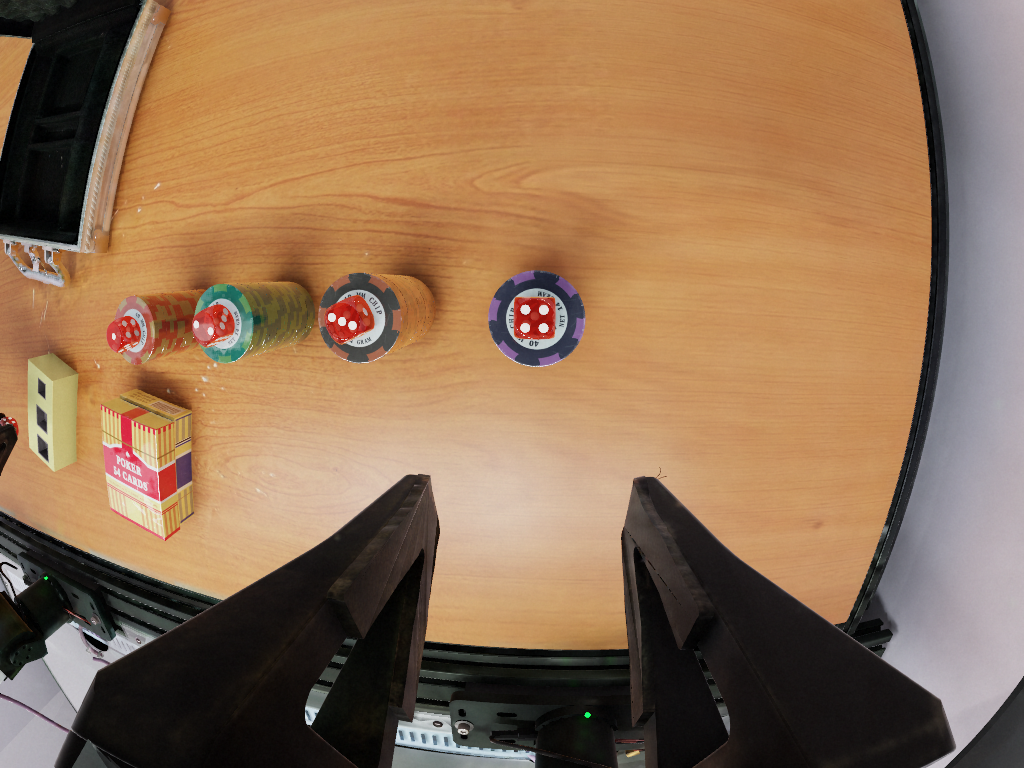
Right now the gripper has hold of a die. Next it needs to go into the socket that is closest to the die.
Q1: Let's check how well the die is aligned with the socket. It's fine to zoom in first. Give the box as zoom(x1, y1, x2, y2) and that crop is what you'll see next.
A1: zoom(0, 380, 100, 480)
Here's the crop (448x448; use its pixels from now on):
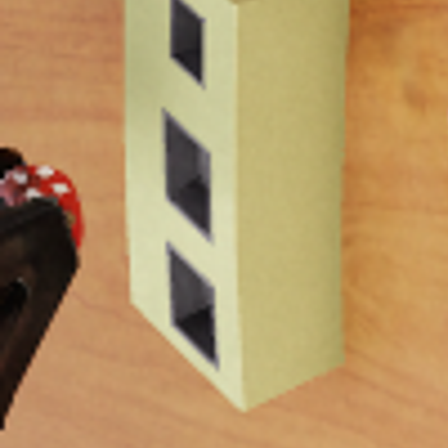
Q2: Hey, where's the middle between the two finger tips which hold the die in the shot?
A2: (45, 202)
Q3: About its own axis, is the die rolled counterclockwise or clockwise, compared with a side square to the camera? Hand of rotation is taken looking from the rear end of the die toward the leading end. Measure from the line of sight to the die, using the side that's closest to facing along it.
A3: Clockwise
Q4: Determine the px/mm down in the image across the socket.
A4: 4.9
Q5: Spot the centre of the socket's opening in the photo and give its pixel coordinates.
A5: (187, 176)
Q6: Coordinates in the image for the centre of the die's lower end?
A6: (67, 212)
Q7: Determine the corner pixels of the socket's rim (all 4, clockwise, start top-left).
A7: (165, 115), (208, 155), (210, 237), (167, 196)
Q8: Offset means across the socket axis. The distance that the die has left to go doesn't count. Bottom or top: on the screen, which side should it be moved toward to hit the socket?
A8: bottom
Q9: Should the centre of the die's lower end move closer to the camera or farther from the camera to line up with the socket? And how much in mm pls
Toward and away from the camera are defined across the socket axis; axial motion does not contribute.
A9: Can't tell exactly from this view: probably between 1 mm closer and 10 mm farther. I'd look again from closer, or from another side.
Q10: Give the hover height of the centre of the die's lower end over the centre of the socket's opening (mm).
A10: 33
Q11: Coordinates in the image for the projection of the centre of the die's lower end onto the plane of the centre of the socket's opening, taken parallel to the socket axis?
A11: (186, 168)
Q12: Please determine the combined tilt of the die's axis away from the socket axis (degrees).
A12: 7
